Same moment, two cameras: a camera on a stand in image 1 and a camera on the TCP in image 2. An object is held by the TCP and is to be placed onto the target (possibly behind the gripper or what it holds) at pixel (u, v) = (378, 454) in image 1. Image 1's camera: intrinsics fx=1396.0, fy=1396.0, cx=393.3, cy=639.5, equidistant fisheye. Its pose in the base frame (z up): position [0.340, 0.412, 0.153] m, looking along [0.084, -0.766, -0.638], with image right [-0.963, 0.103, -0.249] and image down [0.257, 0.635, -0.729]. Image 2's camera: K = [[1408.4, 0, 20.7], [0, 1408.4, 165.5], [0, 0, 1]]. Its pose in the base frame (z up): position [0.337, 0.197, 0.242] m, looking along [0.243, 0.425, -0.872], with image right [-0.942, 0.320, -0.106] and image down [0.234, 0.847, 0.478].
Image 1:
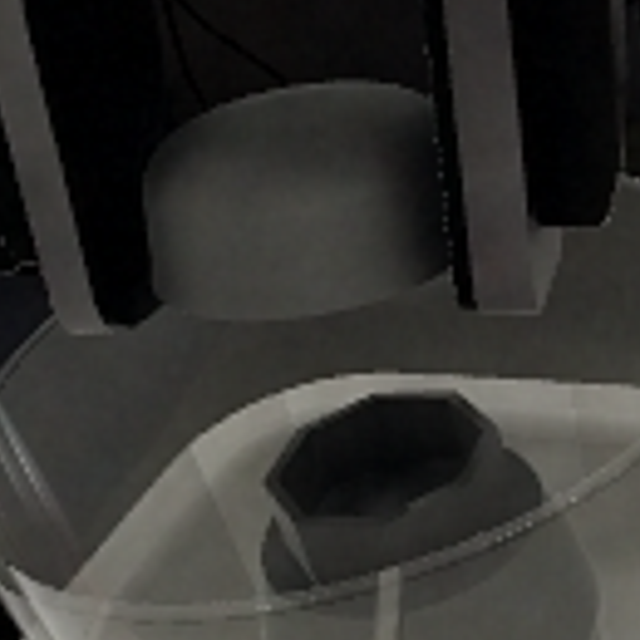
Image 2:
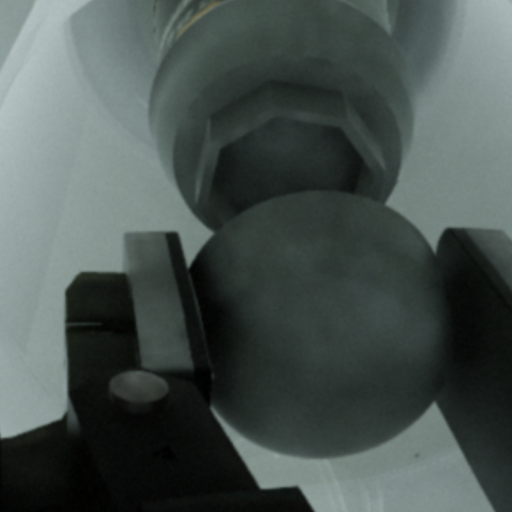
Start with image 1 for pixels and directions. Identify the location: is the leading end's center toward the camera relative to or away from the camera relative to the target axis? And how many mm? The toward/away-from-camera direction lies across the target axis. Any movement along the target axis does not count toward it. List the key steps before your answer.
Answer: Image 1: leading end at (315, 245), target at (378, 454)
Image 2: leading end at (310, 309), target at (289, 190)
Let g be the gap along the axis, d the offset away from image 1's camera, and s the offset to the right in image 1
s ≈ 0.3 mm
In image 1 it looks 20.4 mm out along the axis: 0.85 g + 0.53 d = 20.4
In image 2 it looks 14.2 mm out along the axis: 0.5 g - 0.85 d - 0.17 s = 14.2
Solving: g = 25.2 mm, d = -1.9 mm
Answer: 1.9 mm toward
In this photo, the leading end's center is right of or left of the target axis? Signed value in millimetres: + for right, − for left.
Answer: 0.3
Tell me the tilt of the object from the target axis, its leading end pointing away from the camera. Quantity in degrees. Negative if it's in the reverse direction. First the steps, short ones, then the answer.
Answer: If it were straight, the object would be seen about 67° from end-on
It's seen about 68° from end-on
Its back end leans 68 - 67 = 1° away from the camera, so its leading end points toward the camera
Answer: -1
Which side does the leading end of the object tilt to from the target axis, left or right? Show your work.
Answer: Leading end at (315, 245)
10 mm back along its center line: (296, 145)
If it were straight, that would be at (284, 149)
The difference has a component of 12.7 px right
At about 11.2 px/mm, that's 12.7 / 11.2 = 1.1 mm
Its back end leans asin(1.1 / 10) = 6° that way, so its leading end points left
Answer: left
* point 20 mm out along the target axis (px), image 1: (324, 287)
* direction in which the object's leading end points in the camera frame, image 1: [0.14, 0.77, 0.62]
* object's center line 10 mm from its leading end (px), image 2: (326, 356)
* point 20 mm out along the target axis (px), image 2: (299, 272)
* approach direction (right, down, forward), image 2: [0.11, -0.48, 0.87]
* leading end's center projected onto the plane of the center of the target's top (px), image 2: (296, 201)
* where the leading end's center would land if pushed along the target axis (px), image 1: (384, 463)
